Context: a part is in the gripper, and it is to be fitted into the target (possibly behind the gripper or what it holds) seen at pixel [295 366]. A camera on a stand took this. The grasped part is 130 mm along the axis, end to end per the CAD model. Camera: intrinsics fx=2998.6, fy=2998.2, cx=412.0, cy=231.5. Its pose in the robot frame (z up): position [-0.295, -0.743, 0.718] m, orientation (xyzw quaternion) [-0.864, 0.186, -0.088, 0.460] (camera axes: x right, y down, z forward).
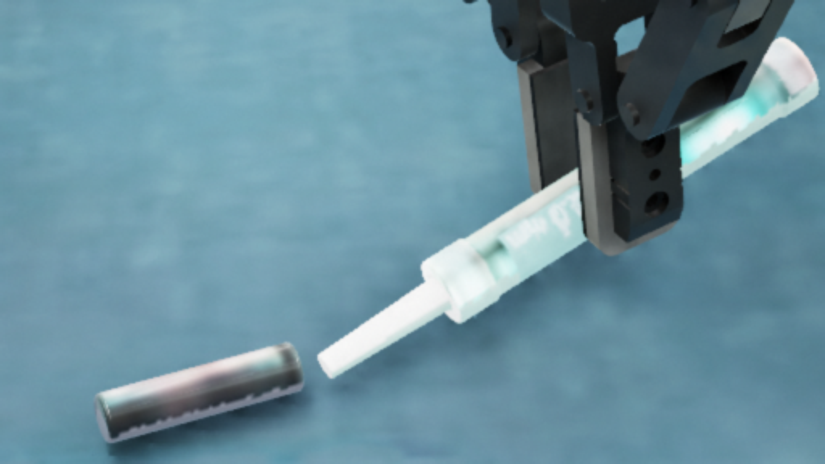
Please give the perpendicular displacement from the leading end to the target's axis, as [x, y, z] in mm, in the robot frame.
[0.0, 3.4, -0.3]
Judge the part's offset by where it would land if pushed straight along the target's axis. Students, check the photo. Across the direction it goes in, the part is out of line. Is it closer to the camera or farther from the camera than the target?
Closer
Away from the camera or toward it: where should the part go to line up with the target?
Away from it
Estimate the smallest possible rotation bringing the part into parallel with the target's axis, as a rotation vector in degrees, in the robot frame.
[0, 16, -7]
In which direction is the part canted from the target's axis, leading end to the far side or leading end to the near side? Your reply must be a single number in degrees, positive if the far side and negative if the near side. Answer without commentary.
5
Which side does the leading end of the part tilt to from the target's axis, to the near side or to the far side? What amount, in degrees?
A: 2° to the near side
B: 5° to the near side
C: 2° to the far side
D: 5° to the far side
D
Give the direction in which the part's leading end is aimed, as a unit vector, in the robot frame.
[-0.95, -0.12, -0.27]
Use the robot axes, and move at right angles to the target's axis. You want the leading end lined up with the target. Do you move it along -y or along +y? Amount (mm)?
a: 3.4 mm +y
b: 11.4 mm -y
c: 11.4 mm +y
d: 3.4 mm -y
a
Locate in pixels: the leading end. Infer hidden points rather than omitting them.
[324, 367]
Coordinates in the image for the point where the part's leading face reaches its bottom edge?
[332, 378]
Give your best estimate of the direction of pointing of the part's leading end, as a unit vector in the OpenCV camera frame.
[-0.82, 0.51, -0.24]
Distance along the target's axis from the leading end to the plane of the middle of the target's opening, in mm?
5.5 mm
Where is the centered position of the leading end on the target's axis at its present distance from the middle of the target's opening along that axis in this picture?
[318, 359]
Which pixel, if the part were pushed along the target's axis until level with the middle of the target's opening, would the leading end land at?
[301, 373]
